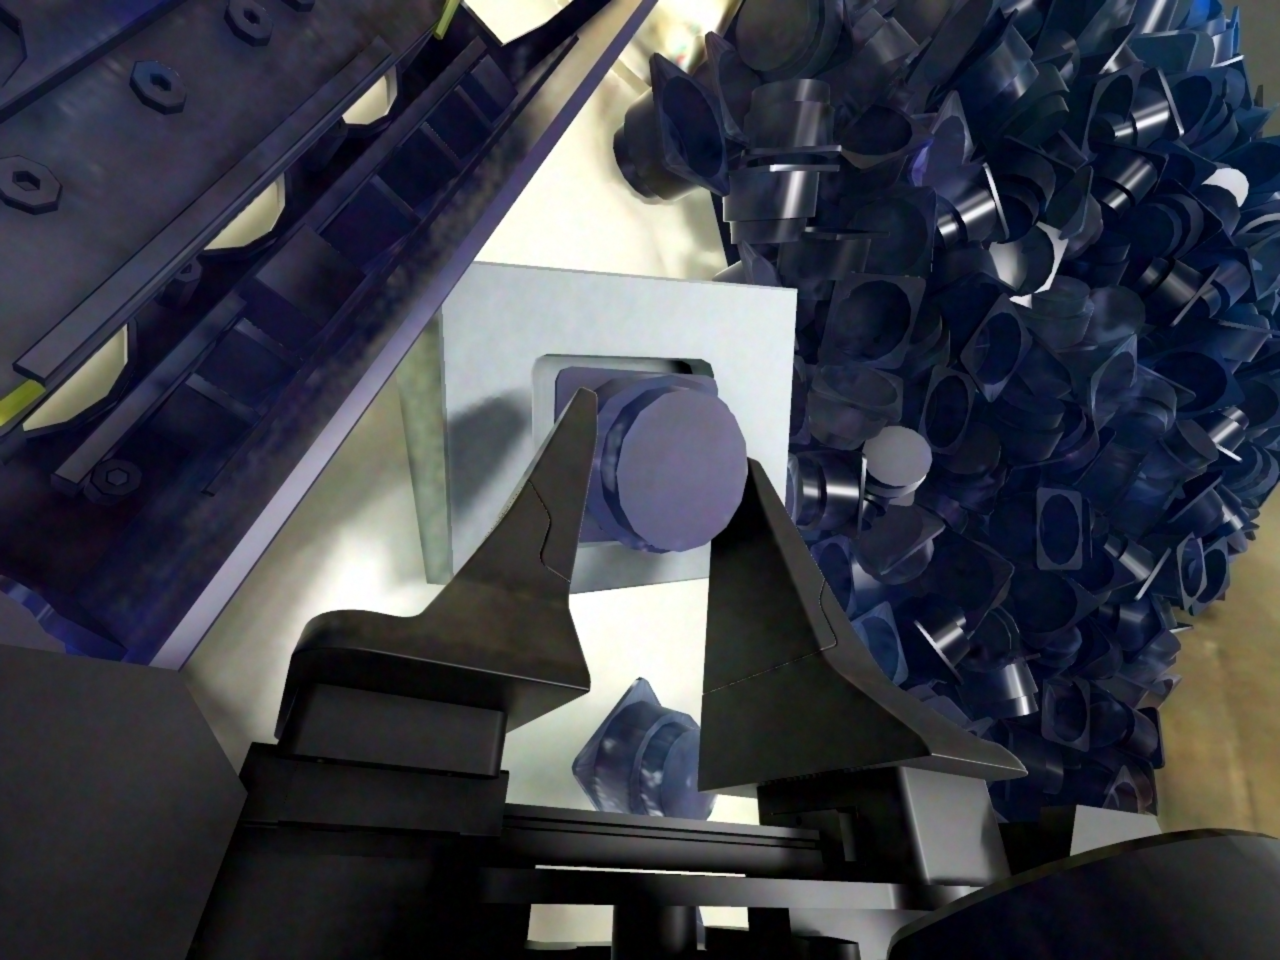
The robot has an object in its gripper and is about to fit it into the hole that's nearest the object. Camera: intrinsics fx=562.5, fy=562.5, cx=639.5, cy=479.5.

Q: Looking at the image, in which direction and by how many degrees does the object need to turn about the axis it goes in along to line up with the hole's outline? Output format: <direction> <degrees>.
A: counterclockwise 2

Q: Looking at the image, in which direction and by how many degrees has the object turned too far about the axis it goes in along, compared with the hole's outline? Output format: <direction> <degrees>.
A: clockwise 2

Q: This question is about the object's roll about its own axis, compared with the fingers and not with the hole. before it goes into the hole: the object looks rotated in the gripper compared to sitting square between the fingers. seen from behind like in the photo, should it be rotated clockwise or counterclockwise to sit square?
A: clockwise

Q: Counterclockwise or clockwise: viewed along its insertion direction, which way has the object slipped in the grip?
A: It has slipped counterclockwise in the grip.

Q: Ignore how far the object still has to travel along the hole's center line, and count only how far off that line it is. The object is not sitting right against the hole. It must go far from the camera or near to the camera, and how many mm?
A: Near to the camera, by 2.1 mm.

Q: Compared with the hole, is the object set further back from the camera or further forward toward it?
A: Further back

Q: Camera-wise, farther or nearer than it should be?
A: Farther
